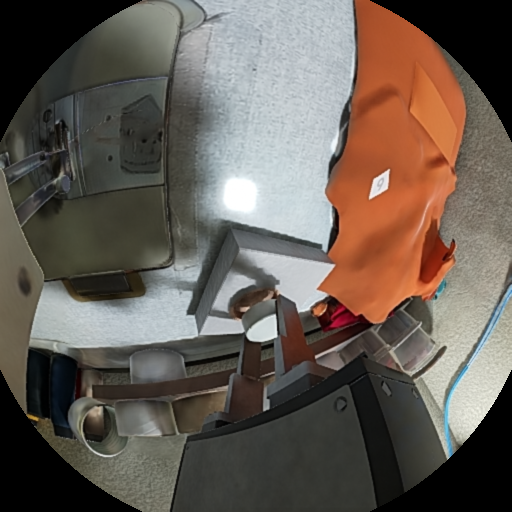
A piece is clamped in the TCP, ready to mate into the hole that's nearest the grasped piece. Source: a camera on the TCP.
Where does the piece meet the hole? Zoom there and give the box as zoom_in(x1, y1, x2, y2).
zoom_in(200, 250, 310, 360)
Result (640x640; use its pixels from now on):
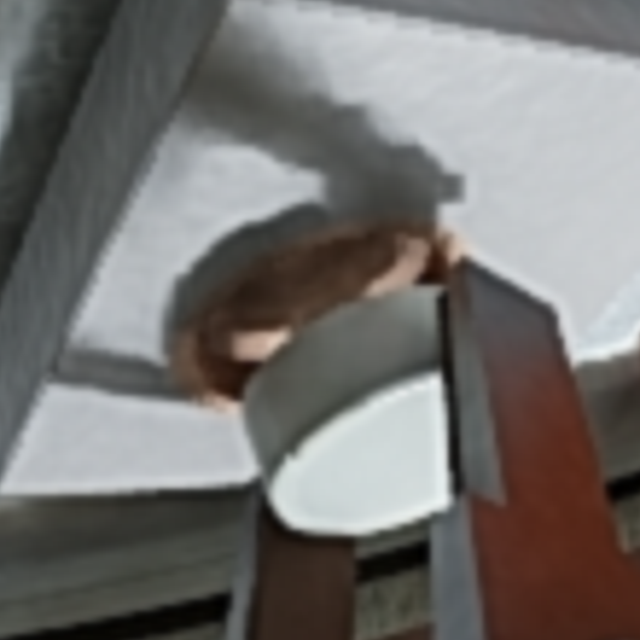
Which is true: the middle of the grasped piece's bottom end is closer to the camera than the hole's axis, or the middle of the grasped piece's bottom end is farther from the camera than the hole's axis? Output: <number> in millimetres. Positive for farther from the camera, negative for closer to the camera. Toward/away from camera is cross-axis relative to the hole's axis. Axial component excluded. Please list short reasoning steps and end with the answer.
Leading end at (373, 373), hole at (327, 326)
Gap along the axis ≈ 11.5 mm
Pushed straight in, it lands at (346, 313)
Its miss has a component of 4.8 px closer to the camera
Scale that way ≈ 3.32 px/mm
Offset = 4.8 / 3.32 = 1.4 mm
Final answer: -1.4
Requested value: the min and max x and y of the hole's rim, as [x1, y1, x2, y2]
[194, 234, 454, 404]
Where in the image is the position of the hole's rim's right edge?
(454, 270)
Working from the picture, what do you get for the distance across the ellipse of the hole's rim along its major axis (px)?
277
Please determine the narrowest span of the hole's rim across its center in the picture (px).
143
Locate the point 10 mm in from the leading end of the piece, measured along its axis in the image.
(398, 427)
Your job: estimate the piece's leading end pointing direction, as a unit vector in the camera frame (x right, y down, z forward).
[-0.32, -0.59, 0.74]
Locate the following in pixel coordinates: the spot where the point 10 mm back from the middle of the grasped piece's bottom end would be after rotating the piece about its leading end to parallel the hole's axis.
(399, 428)
